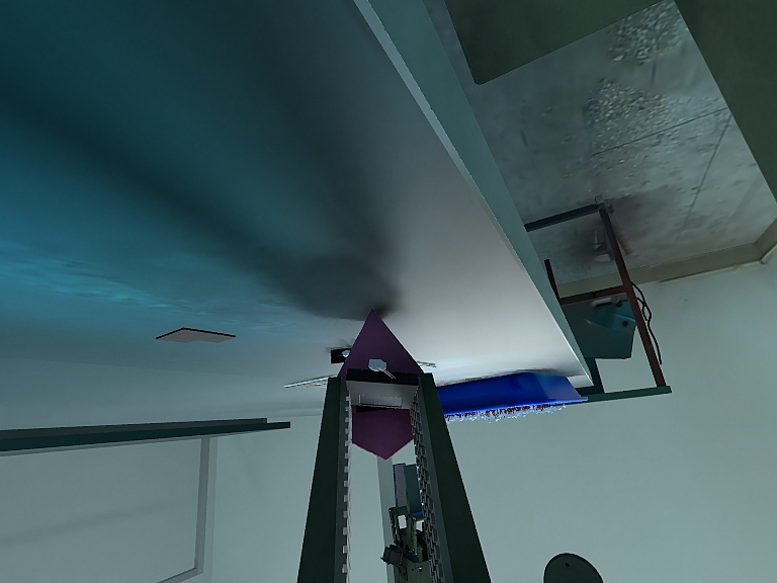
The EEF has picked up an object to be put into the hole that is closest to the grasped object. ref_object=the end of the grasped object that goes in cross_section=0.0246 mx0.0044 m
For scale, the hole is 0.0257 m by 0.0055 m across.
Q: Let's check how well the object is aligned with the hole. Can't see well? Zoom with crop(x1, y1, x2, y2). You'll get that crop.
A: crop(320, 320, 460, 460)
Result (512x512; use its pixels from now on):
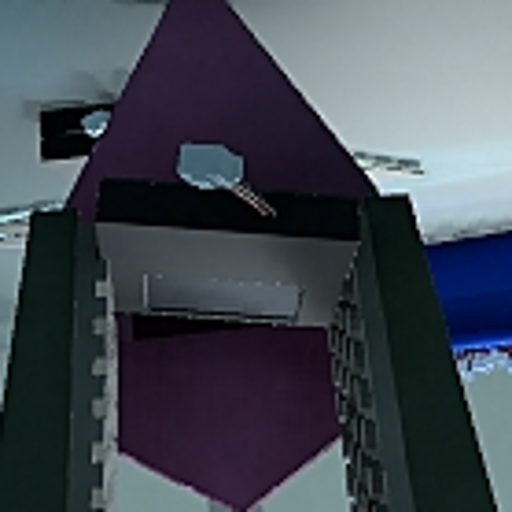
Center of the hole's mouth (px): [224, 305]
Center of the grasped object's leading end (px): [222, 299]
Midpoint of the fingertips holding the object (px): [223, 297]
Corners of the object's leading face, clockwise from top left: [114, 271], [332, 287], [331, 327], [110, 311]
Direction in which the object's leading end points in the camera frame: [-0.04, 0.52, 0.85]
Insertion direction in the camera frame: [0.06, 0.33, 0.94]
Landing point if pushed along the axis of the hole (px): [226, 302]
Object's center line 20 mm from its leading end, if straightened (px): [205, 288]
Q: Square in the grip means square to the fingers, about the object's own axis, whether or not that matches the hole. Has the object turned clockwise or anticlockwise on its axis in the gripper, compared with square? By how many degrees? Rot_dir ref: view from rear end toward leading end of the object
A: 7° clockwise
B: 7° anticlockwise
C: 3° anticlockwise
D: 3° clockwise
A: A
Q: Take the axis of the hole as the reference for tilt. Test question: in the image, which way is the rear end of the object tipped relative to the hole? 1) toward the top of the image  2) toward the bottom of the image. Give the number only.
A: 1
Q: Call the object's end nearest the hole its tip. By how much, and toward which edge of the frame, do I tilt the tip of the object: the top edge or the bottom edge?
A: 12° toward the top edge
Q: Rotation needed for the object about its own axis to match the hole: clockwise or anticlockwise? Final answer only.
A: Anticlockwise
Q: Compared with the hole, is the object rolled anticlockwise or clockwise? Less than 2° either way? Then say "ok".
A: Clockwise
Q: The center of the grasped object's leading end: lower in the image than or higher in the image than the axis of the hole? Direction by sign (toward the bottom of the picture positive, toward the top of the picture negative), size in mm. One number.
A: -0.3
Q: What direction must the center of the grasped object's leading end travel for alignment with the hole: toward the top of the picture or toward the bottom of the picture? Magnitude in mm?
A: 0.3 mm down
